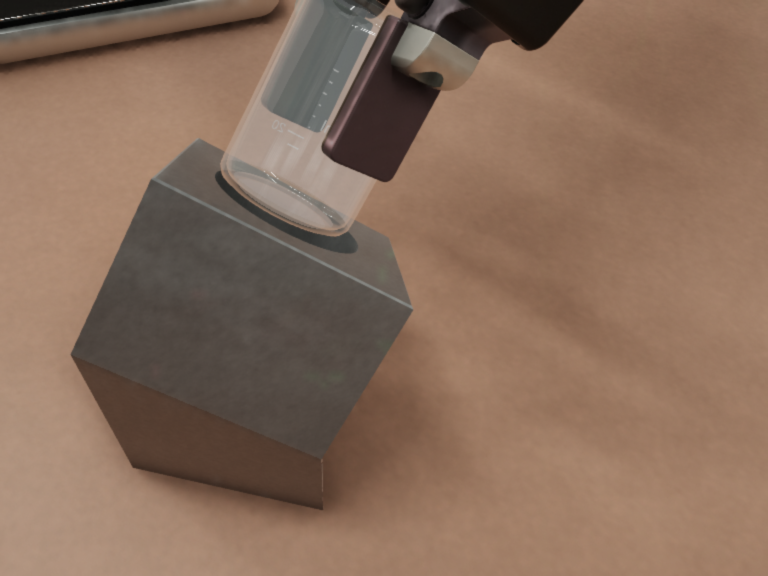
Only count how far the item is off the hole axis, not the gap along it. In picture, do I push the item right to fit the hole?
Yes

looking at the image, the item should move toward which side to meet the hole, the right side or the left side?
the right side
